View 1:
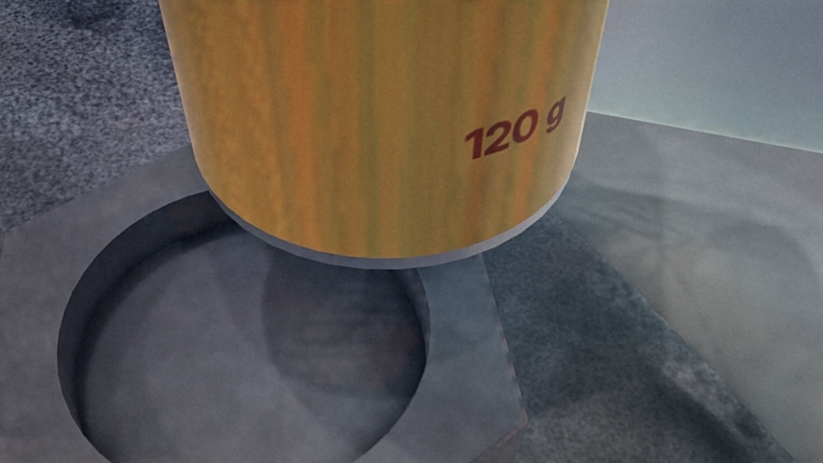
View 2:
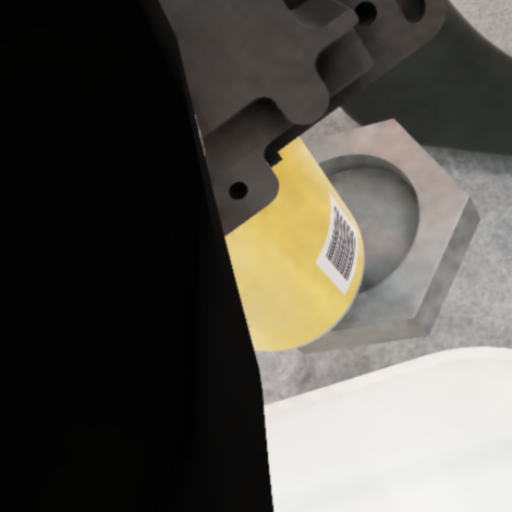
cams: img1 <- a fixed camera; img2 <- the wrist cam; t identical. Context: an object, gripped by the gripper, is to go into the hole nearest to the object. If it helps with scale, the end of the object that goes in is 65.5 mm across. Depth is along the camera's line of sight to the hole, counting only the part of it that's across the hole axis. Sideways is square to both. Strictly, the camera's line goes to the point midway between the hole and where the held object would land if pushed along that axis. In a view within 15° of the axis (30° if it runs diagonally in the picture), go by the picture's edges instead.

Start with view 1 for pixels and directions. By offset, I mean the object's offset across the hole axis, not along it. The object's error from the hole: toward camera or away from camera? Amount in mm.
Away from camera, 19.4 mm.
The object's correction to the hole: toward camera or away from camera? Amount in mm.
Toward camera, 19.4 mm.
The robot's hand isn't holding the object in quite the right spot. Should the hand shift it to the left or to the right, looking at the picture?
It should shift it to the left.
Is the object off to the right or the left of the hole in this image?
The right
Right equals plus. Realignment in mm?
-26.0 mm
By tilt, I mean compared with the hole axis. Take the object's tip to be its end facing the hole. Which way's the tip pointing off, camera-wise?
Toward the camera.
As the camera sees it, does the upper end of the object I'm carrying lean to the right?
No
